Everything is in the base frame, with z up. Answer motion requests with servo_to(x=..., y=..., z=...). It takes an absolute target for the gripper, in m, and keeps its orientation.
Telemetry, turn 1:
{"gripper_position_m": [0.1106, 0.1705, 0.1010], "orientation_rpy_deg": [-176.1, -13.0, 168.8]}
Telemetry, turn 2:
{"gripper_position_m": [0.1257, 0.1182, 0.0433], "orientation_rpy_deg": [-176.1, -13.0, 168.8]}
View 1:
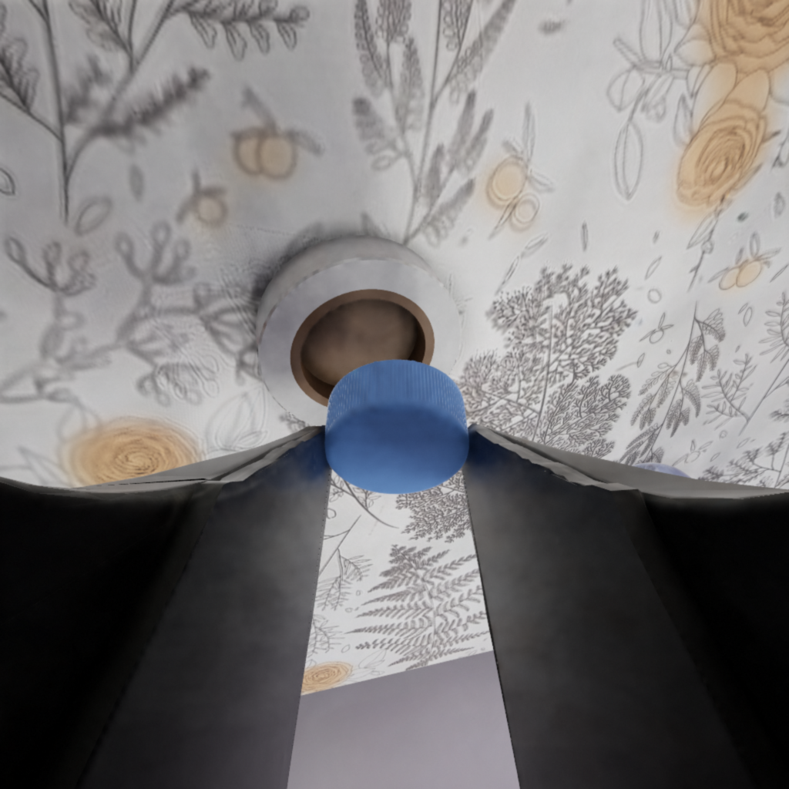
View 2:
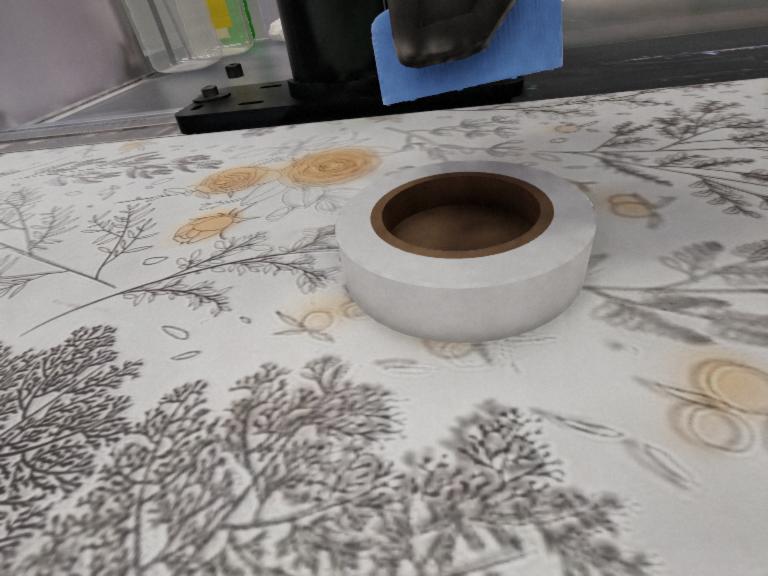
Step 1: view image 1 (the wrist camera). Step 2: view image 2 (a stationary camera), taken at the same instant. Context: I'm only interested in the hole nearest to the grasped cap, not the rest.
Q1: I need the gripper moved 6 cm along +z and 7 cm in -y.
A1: servo_to(x=0.1257, y=0.0482, z=0.1033)
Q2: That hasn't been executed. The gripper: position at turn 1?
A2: [0.1106, 0.1705, 0.1010]
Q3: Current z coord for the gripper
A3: 0.0433
